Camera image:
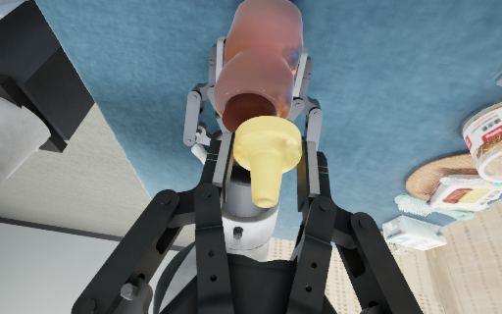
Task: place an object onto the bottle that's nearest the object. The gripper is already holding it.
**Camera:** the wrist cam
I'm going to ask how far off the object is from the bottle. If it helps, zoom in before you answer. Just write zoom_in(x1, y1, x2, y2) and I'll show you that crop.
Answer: zoom_in(210, 70, 380, 240)
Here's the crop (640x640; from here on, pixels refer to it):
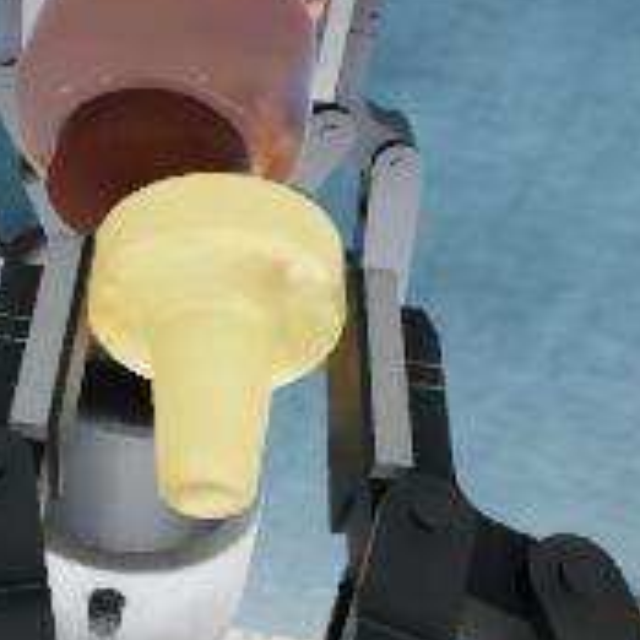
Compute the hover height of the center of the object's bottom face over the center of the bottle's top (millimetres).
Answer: 14.6 mm
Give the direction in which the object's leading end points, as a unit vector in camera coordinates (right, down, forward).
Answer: [0.08, -0.81, 0.58]
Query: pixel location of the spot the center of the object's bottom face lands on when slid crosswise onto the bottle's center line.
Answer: [133, 261]
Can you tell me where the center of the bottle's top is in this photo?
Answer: [145, 198]
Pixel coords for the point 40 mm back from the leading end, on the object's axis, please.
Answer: [205, 472]
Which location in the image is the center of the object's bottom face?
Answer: [217, 260]
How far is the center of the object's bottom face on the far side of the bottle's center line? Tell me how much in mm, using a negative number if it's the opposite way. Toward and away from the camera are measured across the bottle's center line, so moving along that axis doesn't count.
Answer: -4.0
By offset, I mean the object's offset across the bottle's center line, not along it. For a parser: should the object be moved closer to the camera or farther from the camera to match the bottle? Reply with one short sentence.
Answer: It should be moved farther from the camera.
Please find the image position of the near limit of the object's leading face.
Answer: [237, 172]
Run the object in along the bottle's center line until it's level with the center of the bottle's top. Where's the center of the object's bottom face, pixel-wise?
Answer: [226, 196]
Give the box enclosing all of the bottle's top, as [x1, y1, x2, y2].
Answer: [46, 123, 246, 262]
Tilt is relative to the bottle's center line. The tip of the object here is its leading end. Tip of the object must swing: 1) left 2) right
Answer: 2
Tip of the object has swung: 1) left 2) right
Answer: 1
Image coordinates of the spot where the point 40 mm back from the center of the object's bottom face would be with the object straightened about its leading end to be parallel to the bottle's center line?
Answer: [190, 473]
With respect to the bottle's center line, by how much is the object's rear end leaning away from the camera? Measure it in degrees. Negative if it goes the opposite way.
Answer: -1
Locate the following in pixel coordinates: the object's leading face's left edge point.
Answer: [94, 245]
